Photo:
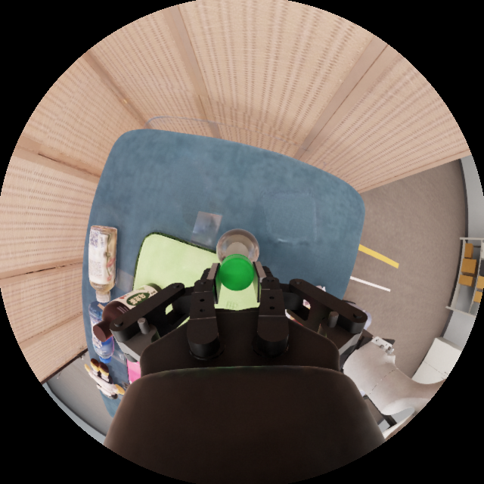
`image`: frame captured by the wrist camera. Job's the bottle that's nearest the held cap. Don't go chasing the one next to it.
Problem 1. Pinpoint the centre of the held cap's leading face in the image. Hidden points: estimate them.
[236, 269]
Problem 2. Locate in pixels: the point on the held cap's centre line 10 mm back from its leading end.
[236, 272]
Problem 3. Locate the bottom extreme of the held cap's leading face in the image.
[236, 284]
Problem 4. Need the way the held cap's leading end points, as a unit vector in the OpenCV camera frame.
[-0.03, -0.13, 0.99]
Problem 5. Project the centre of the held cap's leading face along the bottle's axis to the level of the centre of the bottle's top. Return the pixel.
[237, 264]
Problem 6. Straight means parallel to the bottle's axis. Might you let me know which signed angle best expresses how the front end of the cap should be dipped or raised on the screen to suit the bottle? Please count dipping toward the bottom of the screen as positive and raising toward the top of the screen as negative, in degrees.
+6°
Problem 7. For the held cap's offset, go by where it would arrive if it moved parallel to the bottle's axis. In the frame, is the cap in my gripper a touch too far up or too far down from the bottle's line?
down
